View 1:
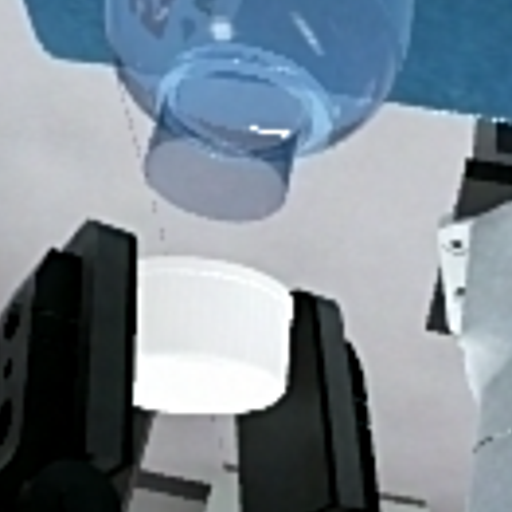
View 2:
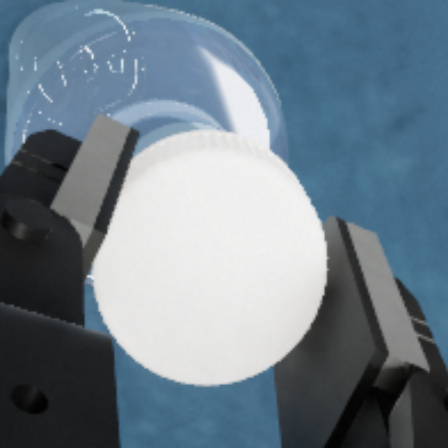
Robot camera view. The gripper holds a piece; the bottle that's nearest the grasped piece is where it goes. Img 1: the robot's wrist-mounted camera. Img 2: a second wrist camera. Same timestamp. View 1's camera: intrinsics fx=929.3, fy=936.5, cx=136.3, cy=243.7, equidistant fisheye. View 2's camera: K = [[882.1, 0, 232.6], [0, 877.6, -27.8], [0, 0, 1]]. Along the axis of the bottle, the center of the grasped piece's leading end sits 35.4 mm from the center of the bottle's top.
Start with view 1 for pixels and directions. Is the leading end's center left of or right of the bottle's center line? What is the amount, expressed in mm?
0.5 mm left

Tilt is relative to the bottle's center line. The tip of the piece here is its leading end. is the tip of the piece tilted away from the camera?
no

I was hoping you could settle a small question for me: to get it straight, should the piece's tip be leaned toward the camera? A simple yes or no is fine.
No

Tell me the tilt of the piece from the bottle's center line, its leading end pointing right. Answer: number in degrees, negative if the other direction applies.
-10

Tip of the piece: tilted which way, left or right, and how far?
10° to the left
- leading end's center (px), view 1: [191, 298]
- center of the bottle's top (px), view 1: [241, 119]
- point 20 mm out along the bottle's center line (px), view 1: [216, 215]
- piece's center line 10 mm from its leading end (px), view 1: [186, 358]
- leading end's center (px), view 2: [205, 239]
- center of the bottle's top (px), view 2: [160, 185]
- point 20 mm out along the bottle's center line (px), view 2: [182, 213]
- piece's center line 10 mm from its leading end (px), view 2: [209, 257]
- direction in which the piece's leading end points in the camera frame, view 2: [-0.08, 0.05, 1.00]
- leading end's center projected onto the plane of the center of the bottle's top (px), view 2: [163, 183]
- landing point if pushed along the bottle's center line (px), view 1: [238, 119]
